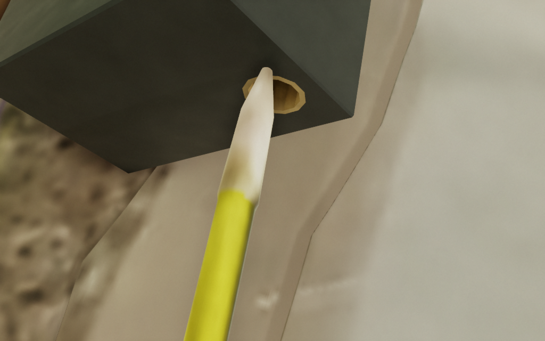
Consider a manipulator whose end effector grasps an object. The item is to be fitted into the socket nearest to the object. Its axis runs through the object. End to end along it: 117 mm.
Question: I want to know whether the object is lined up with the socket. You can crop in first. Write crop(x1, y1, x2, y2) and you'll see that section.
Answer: crop(110, 0, 390, 280)
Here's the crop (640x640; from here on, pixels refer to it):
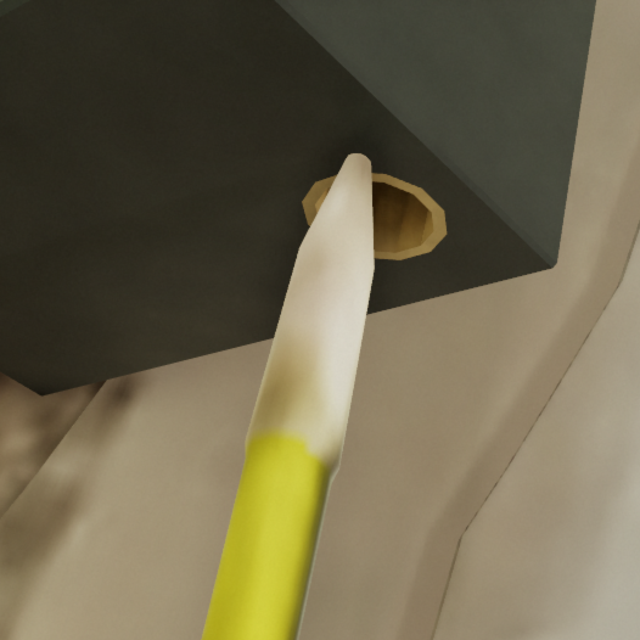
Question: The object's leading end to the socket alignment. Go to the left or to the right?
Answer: right
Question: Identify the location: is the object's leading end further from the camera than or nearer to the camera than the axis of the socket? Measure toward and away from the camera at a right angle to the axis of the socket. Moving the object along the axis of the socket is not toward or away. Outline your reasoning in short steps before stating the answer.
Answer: Leading end at (358, 161), socket at (374, 217)
Gap along the axis ≈ 0.8 mm
Pushed straight in, it lands at (360, 152)
Its miss has a component of 60.4 px nearer to the camera
Scale that way ≈ 7.68 px/mm
Offset = 60.4 / 7.68 = 7.9 mm
Answer: nearer
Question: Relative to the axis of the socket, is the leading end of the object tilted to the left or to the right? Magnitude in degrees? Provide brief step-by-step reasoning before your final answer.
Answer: Leading end at (358, 161)
30 mm back along its center line: (270, 548)
If it were straight, that would be at (267, 546)
The difference has a component of 2.9 px to the right
At about 16.05 px/mm, that's 2.9 / 16.05 = 0.2 mm
Its back end leans asin(0.2 / 30) = 0° that way
Answer: 0°
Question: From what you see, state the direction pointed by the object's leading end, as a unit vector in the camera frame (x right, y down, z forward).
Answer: [0.18, -0.88, 0.44]
